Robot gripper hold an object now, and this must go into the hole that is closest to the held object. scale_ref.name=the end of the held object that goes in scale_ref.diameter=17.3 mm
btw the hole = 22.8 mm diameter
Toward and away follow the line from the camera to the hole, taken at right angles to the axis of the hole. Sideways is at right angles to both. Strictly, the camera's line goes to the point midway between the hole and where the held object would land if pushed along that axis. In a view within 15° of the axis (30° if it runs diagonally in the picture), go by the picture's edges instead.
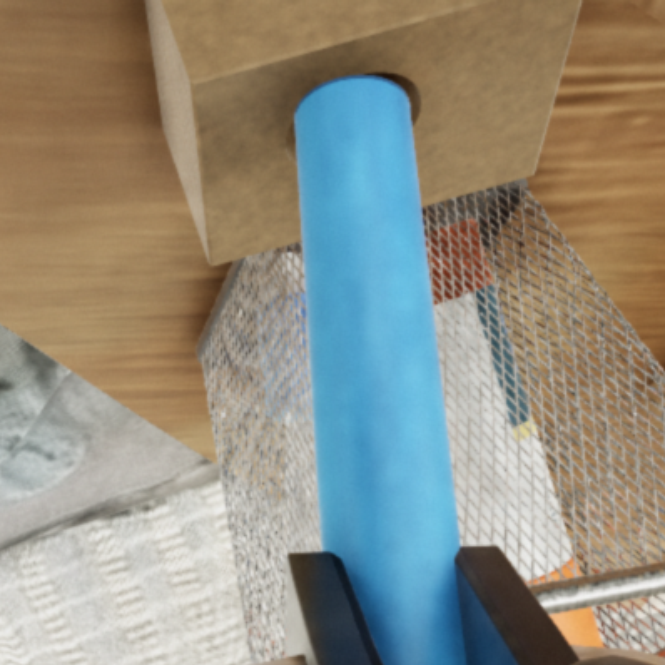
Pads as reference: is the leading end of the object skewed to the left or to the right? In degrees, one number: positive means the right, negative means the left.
1
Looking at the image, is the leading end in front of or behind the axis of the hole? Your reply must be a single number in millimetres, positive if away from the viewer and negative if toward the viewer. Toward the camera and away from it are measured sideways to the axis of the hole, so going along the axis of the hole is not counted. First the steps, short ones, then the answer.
Leading end at [351, 112], hole at [353, 125]
Gap along the axis ≈ 7.4 mm
Pushed straight in, it lands at [336, 75]
Its miss has a component of 52.7 px toward the viewer
Scale that way ≈ 3.99 px/mm
Offset = 52.7 / 3.99 = 13.2 mm
Answer: -13.2
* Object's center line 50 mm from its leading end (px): [379, 419]
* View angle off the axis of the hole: 54°
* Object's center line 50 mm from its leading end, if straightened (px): [469, 395]
